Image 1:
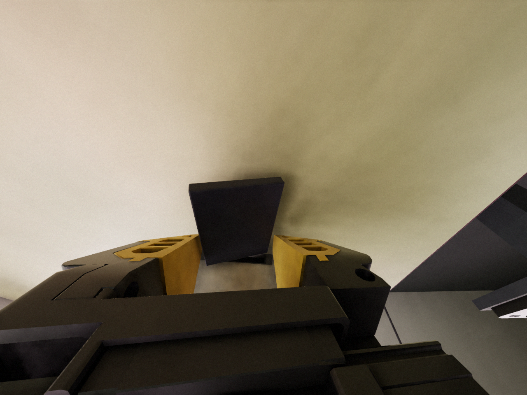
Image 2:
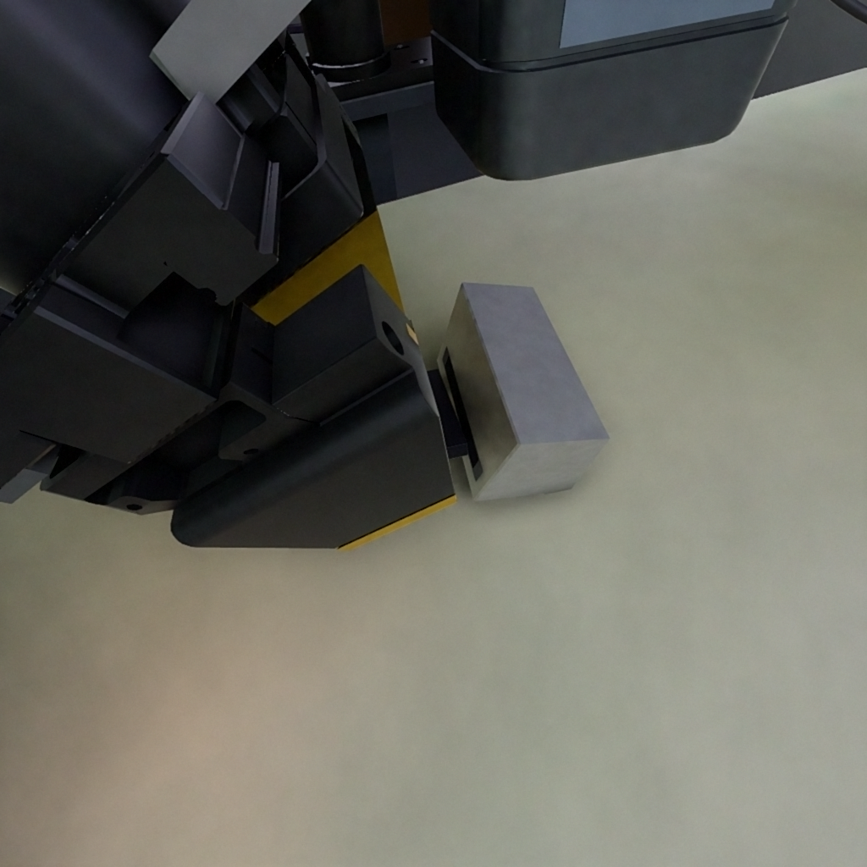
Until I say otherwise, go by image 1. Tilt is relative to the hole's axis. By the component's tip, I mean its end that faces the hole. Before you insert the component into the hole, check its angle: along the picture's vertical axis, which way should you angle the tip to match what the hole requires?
Up
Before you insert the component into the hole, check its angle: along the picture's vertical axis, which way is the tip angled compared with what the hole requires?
Down
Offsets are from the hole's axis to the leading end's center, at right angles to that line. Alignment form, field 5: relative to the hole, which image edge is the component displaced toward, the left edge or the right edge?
Right edge
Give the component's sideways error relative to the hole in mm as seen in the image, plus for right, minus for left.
+1.0 mm
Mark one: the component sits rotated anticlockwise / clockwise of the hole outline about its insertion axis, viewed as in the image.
anticlockwise
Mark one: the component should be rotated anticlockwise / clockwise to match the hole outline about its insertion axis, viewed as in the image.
clockwise
